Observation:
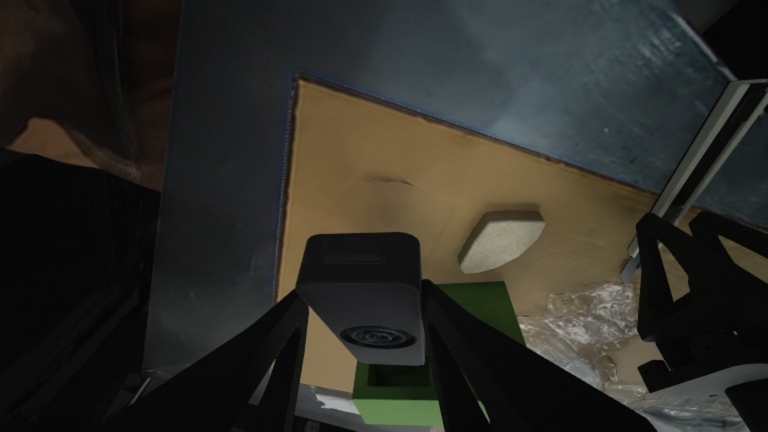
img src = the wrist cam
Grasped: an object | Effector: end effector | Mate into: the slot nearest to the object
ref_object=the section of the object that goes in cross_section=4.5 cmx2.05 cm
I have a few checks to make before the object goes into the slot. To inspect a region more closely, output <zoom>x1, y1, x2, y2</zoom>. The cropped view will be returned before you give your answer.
<zoom>220, 62, 590, 432</zoom>
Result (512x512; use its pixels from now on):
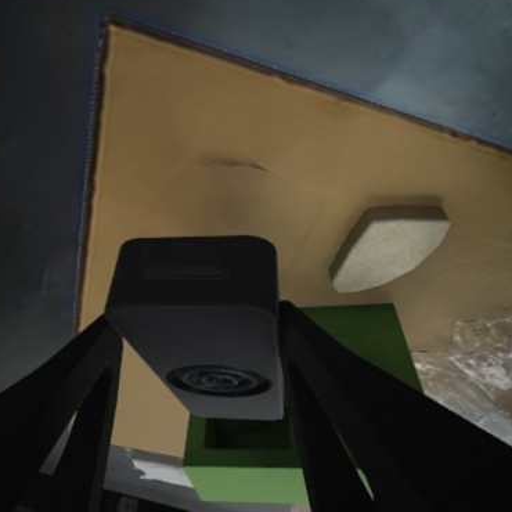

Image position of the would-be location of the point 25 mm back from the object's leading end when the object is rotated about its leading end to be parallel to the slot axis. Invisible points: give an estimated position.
[231, 370]

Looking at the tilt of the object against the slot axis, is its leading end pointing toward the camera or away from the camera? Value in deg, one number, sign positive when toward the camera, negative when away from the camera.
-14

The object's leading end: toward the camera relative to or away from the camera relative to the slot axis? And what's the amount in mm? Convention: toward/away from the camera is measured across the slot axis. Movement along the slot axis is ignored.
1.7 mm away

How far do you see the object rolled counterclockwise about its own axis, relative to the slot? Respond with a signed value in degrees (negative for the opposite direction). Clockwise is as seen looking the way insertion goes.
-2

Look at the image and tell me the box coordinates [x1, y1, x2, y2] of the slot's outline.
[202, 406, 290, 449]

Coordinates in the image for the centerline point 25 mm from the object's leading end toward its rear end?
[232, 383]

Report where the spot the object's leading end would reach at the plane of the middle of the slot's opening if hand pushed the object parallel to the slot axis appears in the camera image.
[246, 424]

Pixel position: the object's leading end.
[238, 397]

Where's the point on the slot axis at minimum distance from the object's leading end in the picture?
[239, 400]

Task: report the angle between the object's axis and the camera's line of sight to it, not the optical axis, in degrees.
14

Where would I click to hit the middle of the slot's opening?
[246, 427]

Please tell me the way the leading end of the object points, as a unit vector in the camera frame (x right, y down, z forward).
[0.13, 0.61, 0.78]

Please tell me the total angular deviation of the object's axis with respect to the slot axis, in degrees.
14
